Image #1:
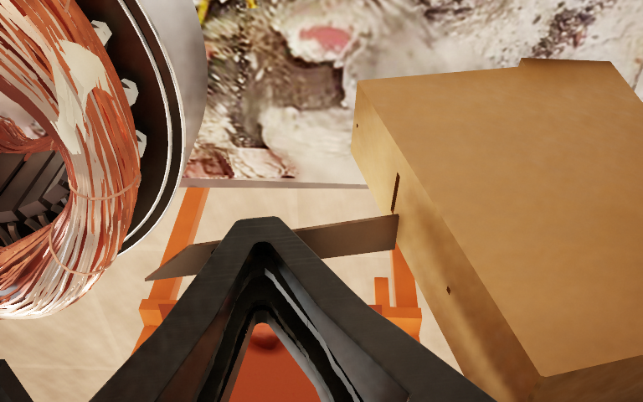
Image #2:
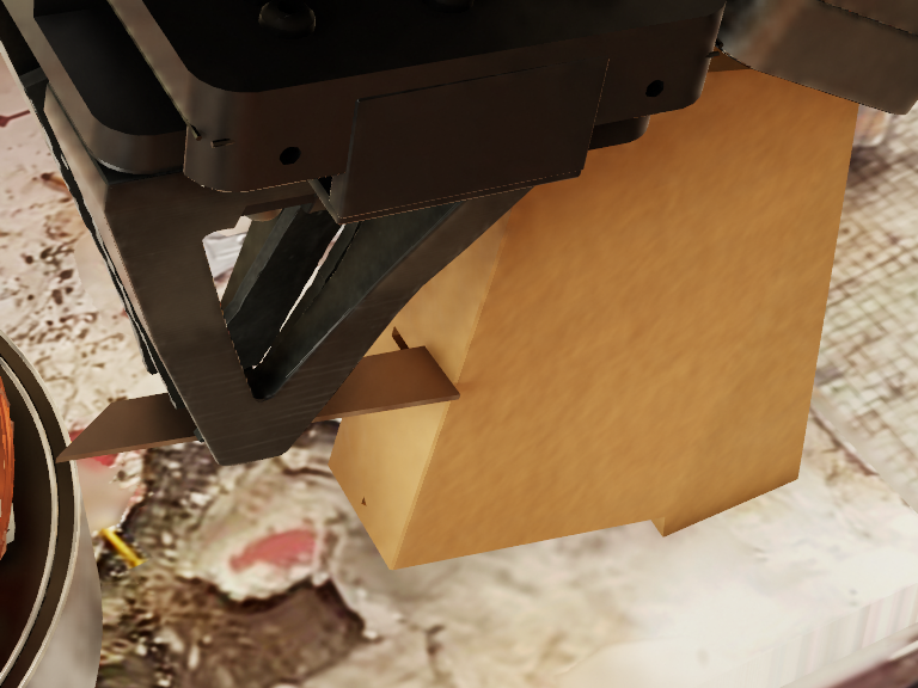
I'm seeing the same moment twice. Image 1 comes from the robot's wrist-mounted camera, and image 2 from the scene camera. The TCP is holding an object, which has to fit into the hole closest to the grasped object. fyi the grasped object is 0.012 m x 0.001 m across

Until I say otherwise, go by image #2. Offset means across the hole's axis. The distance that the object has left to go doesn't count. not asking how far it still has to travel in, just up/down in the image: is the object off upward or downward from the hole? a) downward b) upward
a
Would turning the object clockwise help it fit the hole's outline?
Yes.
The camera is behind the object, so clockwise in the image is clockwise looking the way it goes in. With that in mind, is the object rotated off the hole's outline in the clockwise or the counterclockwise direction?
It's rotated off in the counterclockwise direction.
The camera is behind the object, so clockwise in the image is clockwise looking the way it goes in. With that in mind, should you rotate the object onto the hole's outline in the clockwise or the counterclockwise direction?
Rotate it in the clockwise direction.
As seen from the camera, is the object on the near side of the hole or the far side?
near
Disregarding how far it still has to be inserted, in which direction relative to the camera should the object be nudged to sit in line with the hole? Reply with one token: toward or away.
away
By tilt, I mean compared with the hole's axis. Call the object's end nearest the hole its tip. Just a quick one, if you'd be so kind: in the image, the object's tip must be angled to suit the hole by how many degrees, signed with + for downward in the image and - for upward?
+2°
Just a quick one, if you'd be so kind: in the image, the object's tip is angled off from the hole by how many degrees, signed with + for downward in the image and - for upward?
-2°
